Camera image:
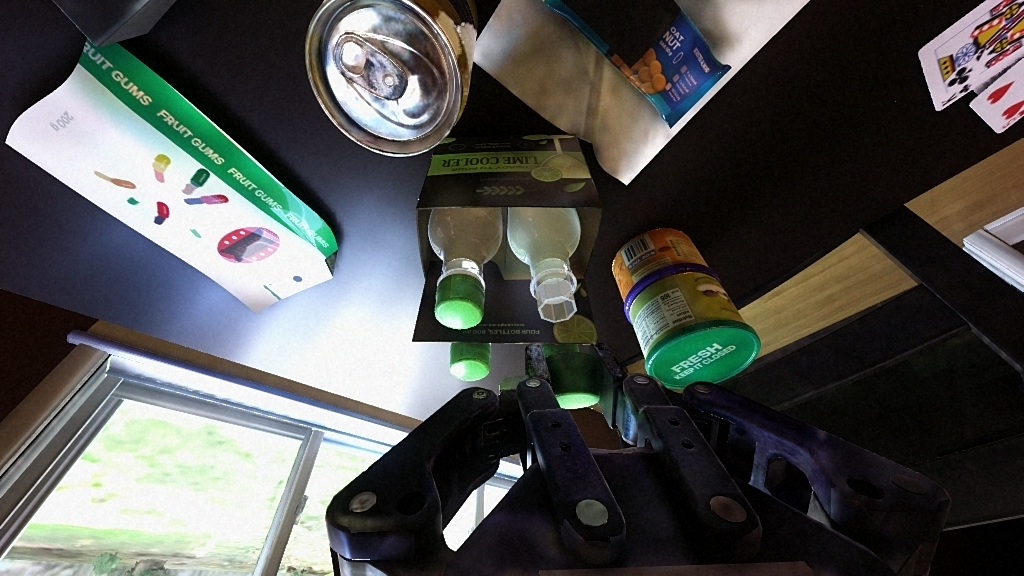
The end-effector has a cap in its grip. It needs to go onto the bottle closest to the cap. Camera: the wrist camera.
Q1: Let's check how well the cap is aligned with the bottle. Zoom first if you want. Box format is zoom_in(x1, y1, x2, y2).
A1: zoom_in(500, 240, 690, 430)
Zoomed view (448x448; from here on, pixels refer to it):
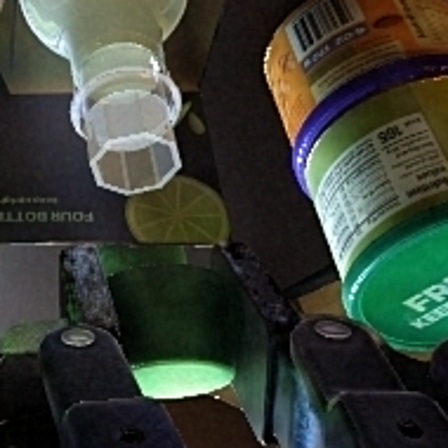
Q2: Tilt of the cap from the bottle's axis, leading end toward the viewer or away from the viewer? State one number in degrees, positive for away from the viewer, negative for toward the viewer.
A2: -12
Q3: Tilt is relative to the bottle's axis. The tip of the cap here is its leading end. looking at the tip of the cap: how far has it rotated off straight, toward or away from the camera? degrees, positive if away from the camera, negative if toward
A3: -12°
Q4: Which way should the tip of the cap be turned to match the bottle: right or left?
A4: Left
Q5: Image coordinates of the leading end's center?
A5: (158, 290)
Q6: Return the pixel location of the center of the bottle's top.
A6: (135, 164)
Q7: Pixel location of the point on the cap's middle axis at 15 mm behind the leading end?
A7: (167, 367)
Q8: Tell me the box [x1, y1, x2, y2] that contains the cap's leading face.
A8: [91, 263, 226, 313]
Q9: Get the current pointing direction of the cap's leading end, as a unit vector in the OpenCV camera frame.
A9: [-0.03, -0.83, 0.55]
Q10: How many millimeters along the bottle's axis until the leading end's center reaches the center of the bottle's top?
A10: 34.5 mm
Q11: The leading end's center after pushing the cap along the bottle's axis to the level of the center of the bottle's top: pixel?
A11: (134, 158)
